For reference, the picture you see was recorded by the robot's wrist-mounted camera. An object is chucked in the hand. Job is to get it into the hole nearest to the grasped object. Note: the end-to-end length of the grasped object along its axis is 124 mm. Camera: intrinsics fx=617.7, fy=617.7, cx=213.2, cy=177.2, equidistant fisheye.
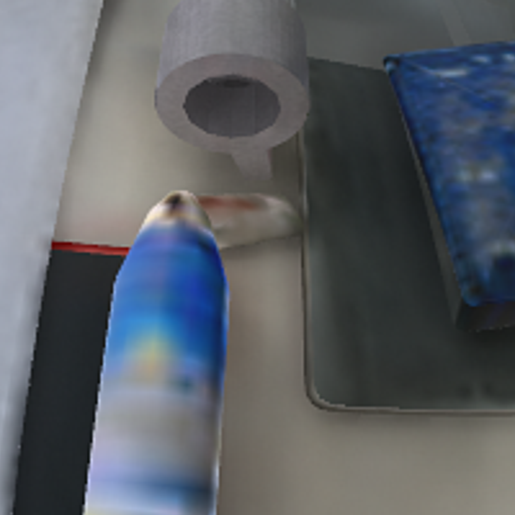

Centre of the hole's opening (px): (232, 108)
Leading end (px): (181, 197)
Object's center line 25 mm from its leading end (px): (170, 300)
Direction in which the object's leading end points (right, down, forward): [0.07, -0.83, 0.56]
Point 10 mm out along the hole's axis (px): (230, 138)
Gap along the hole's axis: 31 mm
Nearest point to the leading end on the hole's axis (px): (227, 211)
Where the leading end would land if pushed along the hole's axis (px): (191, 93)
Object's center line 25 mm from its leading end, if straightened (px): (172, 300)

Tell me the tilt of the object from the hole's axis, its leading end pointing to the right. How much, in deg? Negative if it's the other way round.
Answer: 1

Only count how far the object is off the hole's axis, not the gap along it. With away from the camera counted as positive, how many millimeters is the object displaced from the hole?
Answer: -5 mm
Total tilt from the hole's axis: 1°
